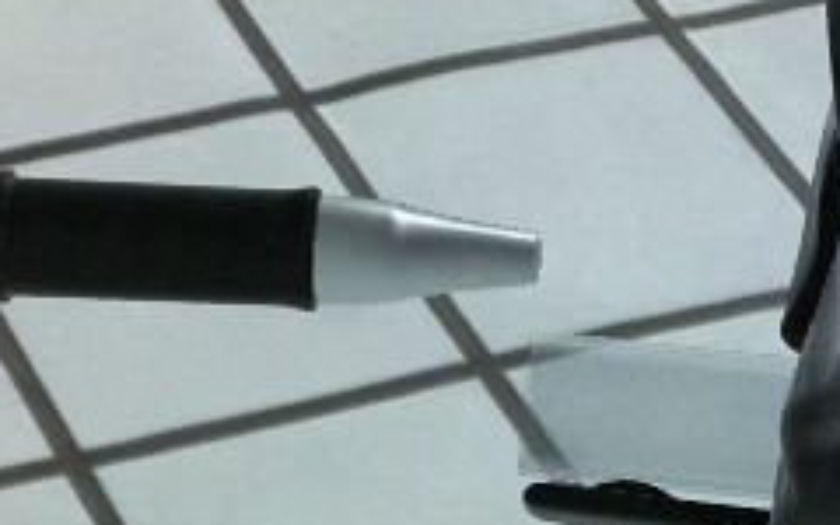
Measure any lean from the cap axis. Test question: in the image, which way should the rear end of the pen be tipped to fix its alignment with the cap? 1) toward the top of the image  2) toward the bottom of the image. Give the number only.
1

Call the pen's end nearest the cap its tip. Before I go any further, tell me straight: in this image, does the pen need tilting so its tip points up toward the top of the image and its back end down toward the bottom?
No

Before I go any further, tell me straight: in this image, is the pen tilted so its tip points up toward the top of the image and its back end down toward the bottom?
Yes

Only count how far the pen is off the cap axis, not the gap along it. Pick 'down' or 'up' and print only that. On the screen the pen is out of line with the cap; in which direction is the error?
up
